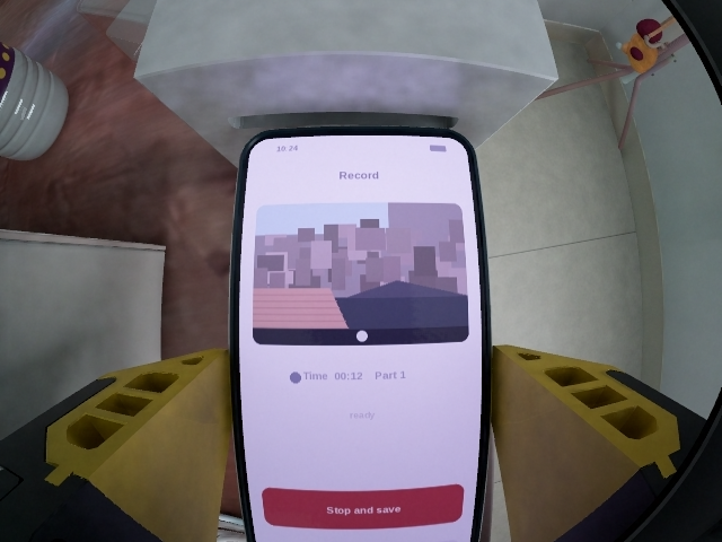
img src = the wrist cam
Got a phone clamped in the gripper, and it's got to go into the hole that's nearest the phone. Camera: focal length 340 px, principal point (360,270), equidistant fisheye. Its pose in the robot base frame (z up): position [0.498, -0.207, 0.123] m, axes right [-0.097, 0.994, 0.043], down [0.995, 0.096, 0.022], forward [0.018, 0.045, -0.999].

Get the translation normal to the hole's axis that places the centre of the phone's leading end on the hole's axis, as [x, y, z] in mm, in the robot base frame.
[0.5, -5.2, -0.4]

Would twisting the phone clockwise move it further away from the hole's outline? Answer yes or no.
No

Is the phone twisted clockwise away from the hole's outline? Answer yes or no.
No

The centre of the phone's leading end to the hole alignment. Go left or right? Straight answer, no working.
Left

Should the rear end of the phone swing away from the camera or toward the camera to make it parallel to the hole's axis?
Away

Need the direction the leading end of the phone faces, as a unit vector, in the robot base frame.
[-0.98, -0.10, -0.17]
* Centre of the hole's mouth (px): (342,118)
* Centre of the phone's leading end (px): (358,130)
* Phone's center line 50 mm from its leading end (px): (360,284)
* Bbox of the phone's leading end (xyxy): [258, 126, 459, 140]
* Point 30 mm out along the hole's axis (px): (342,206)
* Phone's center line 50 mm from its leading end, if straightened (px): (359,285)
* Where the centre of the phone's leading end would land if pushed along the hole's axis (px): (358,118)
